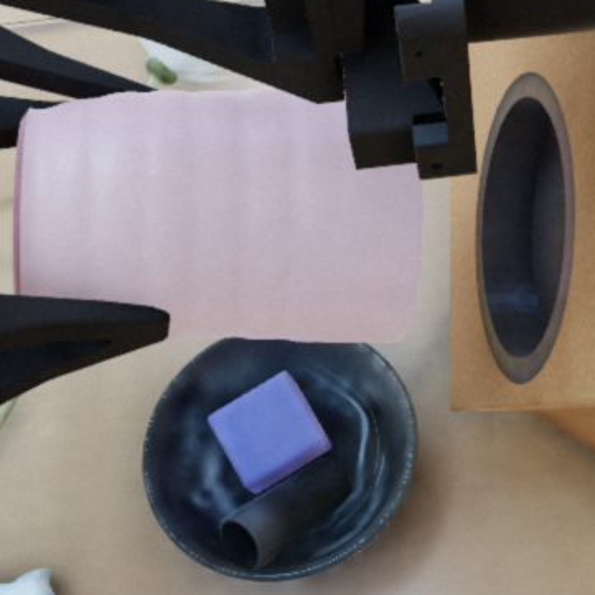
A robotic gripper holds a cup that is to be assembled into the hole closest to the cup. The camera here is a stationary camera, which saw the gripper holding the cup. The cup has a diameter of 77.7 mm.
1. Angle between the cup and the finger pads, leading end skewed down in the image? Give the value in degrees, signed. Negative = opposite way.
1
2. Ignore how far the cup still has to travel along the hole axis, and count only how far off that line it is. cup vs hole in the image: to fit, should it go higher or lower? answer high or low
low
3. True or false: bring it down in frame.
True
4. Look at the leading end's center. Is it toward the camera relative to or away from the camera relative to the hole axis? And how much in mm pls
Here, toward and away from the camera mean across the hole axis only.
8.8 mm away
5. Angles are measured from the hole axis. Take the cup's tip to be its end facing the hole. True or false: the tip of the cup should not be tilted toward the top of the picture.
True
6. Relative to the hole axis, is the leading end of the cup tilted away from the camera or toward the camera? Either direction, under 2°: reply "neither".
Toward
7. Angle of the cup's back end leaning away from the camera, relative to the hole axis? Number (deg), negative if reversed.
3
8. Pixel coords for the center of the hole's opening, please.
(520,226)
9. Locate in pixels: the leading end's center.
(397,210)
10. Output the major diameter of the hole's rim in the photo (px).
262
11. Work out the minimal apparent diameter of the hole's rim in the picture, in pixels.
83
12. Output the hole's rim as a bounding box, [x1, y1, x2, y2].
[481, 96, 565, 358]
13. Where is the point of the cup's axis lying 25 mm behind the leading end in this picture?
(312,210)
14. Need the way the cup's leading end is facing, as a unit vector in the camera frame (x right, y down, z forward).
[0.94, 0.02, 0.33]
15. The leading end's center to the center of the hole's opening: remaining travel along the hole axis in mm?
35.5 mm
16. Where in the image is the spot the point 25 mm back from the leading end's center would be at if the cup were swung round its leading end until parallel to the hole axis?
(313,207)
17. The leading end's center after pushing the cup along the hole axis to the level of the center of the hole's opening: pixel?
(511,214)
